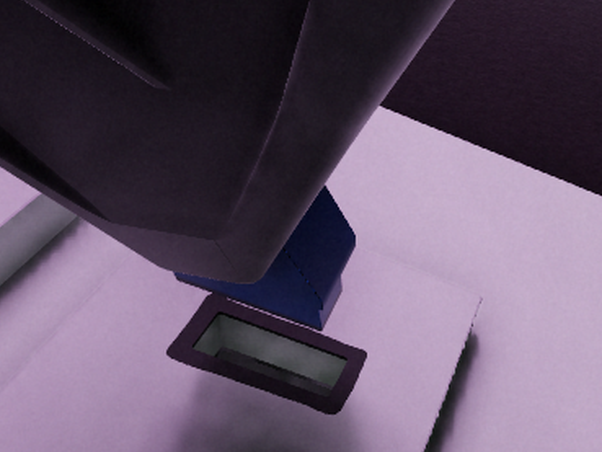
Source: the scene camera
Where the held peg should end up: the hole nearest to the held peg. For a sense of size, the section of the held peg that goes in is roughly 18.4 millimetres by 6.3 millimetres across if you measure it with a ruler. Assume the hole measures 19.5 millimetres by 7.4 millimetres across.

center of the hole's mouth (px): x=272, y=353
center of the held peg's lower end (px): x=261, y=285
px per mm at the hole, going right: 7.7
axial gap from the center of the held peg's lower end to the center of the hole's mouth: 13.4 mm
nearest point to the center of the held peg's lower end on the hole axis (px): x=273, y=291
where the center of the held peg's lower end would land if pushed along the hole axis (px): x=262, y=347
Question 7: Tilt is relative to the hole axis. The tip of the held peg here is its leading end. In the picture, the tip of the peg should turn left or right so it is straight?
left
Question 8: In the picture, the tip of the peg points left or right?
right
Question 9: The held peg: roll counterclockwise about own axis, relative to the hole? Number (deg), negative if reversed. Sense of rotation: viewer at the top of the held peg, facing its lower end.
0.1
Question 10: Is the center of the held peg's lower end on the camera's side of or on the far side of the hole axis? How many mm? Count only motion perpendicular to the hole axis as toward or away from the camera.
1.0 mm to the far side
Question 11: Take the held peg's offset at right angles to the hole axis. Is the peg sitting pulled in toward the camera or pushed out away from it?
Pushed out away from the camera, 1.0 mm.
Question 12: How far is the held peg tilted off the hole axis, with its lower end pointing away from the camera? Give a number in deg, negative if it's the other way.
12.5
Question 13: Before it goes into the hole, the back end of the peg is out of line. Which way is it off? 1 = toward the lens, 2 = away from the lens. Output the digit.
1
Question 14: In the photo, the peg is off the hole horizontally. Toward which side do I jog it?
The right side
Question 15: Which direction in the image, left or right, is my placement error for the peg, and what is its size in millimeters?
Left, 1.4 mm
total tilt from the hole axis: 14.4 deg
